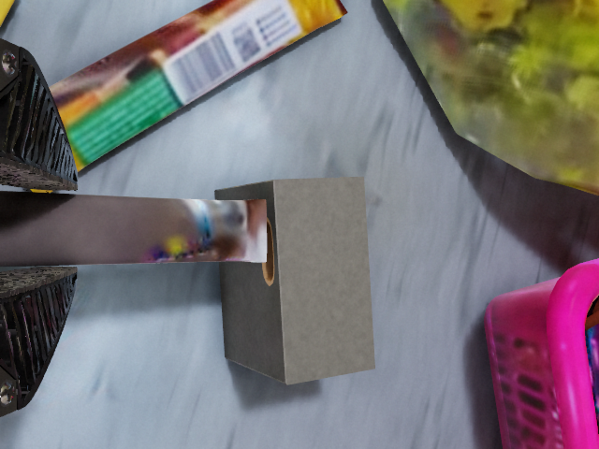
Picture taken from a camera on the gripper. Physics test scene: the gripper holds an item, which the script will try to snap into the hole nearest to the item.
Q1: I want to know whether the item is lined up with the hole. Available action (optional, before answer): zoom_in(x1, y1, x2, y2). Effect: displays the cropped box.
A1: zoom_in(0, 30, 360, 390)
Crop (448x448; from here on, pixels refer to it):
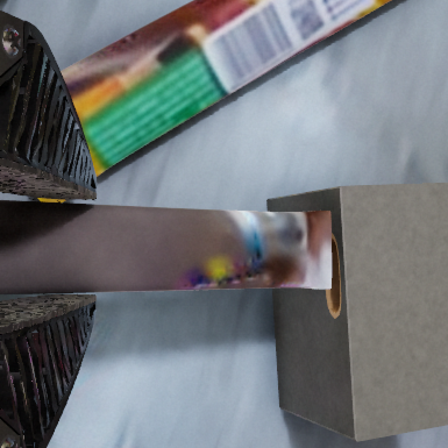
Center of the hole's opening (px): (332, 274)
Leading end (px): (331, 249)
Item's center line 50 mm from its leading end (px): (168, 248)
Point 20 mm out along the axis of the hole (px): (267, 279)
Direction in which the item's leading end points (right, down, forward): [0.77, 0.01, 0.64]
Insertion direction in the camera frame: [0.89, -0.06, 0.46]
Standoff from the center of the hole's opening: 2.8 mm
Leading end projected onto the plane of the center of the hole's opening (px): (340, 249)
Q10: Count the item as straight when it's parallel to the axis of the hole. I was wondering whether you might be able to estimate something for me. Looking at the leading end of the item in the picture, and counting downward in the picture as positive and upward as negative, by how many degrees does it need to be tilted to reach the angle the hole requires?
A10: -3°
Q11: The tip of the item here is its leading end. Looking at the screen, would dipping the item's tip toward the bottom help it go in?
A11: No
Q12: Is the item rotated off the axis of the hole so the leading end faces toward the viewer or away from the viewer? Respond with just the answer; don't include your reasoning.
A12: Away
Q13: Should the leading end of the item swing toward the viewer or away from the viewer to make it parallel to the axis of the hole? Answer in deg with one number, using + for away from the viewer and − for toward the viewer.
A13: -12
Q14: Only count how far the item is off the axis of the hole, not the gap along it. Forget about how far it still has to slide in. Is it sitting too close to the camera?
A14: Yes
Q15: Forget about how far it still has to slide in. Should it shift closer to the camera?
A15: No
